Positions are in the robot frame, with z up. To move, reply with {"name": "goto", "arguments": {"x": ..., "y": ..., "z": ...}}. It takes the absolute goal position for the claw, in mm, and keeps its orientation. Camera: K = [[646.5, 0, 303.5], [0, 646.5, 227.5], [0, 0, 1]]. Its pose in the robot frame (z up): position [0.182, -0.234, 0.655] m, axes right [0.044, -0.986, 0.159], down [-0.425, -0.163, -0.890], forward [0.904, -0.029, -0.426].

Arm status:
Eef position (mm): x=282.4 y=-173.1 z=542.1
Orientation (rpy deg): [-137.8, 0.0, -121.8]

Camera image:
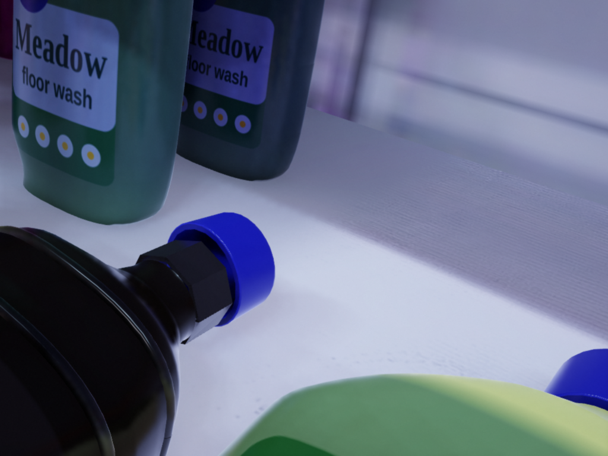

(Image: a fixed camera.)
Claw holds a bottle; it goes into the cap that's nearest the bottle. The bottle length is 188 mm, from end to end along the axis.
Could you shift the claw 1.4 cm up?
{"name": "goto", "arguments": {"x": 282.4, "y": -173.1, "z": 556.1}}
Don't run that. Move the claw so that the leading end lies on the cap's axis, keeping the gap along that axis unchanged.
{"name": "goto", "arguments": {"x": 283.9, "y": -171.2, "z": 541.6}}
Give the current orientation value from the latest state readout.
[-137.8, 0.0, -121.8]
